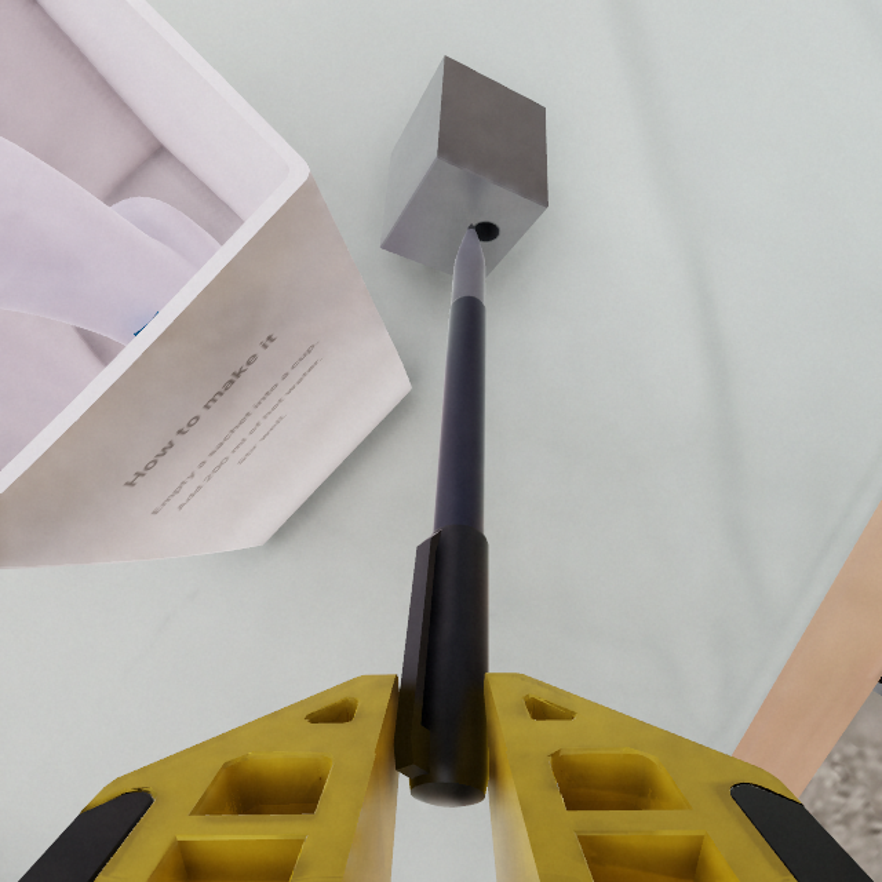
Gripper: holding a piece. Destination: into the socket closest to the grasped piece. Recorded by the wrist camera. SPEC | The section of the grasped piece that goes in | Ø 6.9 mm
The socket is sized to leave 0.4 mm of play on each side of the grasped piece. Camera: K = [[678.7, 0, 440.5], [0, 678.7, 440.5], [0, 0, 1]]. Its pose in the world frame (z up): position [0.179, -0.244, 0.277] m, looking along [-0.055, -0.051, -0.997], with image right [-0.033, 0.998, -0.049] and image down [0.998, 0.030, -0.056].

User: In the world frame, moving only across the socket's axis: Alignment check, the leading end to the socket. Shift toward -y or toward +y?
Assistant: +y

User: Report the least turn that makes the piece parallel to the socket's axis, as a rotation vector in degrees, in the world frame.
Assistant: [0, 18, 0]

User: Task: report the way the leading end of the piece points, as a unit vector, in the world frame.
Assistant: [-0.75, 0.00, -0.66]

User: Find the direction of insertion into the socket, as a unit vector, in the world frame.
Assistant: [-0.92, 0.00, -0.40]

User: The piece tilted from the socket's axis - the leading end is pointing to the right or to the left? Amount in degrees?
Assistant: 0.0°

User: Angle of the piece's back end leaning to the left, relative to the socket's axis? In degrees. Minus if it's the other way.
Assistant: 0.0

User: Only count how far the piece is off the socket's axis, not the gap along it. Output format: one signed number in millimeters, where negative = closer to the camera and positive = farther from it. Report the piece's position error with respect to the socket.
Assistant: -5.6

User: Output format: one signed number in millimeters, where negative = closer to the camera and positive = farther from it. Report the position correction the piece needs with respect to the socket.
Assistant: 5.6

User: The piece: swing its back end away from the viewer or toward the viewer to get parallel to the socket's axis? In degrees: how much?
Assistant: 17.5° away

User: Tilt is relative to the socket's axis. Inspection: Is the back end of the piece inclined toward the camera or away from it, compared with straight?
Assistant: The back end is inclined 17.5° toward the camera.

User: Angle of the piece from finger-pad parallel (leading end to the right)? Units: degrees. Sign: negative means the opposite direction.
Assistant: 3.6

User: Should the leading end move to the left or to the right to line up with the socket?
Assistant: right

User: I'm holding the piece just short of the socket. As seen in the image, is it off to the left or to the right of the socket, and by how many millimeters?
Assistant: To the left, 4.1 mm

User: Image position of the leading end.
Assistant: [471, 224]

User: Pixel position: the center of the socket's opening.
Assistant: [485, 231]

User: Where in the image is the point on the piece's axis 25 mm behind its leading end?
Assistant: [469, 273]

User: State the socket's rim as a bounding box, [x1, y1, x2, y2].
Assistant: [472, 222, 499, 241]

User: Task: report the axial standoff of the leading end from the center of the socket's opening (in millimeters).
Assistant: 2.9

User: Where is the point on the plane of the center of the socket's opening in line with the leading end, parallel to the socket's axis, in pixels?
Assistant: [471, 217]

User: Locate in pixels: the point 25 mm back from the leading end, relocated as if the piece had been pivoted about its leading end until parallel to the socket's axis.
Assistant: [468, 295]

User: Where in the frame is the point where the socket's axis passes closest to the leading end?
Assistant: [485, 239]
